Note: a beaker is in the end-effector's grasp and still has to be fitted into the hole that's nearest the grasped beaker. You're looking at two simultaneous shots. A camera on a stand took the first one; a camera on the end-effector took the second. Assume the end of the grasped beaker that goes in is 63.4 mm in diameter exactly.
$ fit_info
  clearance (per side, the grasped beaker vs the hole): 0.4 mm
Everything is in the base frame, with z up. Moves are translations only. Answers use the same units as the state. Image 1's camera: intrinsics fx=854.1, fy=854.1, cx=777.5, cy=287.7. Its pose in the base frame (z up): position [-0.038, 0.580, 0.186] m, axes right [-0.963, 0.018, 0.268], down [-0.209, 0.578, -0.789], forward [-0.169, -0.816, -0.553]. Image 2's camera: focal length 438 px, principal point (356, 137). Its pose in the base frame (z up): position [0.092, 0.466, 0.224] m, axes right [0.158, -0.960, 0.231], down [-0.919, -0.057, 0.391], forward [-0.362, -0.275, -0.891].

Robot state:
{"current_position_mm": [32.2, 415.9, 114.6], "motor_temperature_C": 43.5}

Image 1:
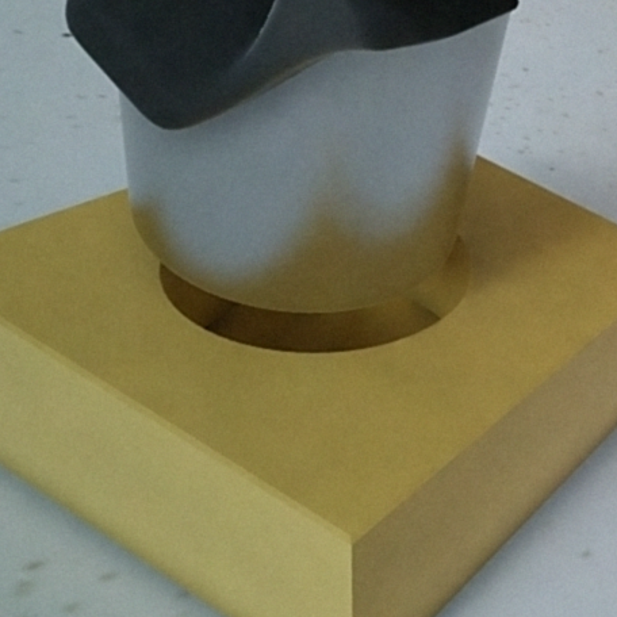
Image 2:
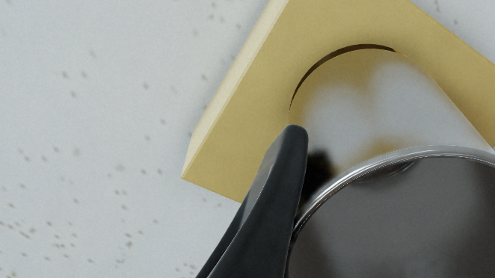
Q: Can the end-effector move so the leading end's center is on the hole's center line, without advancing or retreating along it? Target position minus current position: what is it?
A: [-3.2, -2.6, 0.0]
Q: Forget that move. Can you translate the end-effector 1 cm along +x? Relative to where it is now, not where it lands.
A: [10.0, 0.0, 0.0]
